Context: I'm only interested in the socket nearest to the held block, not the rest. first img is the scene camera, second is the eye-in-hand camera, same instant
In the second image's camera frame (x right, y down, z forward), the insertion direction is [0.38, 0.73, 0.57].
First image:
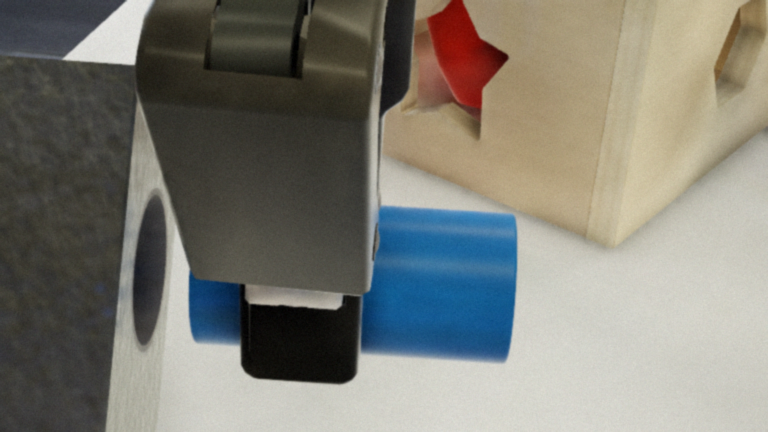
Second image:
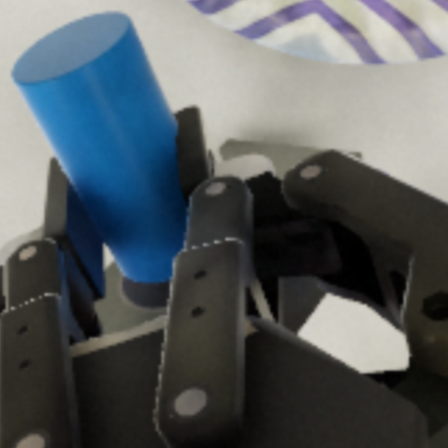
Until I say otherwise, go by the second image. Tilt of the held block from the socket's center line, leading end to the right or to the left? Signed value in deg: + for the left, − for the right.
-1
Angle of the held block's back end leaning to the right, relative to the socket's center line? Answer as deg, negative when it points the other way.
-1
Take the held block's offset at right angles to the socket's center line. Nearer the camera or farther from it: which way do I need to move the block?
Farther from it.
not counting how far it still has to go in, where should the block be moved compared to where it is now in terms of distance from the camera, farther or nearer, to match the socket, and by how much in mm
farther, 5 mm
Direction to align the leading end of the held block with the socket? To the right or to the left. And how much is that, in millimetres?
2 mm left
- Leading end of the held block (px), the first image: [201, 268]
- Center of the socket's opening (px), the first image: [150, 270]
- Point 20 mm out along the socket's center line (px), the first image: [250, 277]
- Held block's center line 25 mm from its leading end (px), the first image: [329, 277]
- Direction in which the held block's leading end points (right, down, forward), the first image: [-1.00, -0.06, 0.02]
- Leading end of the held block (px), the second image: [169, 244]
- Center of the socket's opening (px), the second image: [172, 268]
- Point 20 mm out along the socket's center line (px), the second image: [145, 213]
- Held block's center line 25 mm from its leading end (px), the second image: [132, 170]
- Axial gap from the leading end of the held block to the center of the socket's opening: 11 mm
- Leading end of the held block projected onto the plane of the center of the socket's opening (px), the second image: [184, 274]
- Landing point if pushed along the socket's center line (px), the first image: [145, 264]
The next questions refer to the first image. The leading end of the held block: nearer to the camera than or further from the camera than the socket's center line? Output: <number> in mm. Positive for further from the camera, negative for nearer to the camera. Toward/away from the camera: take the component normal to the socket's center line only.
-5
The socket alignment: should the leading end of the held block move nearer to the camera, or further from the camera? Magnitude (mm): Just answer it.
5 mm further
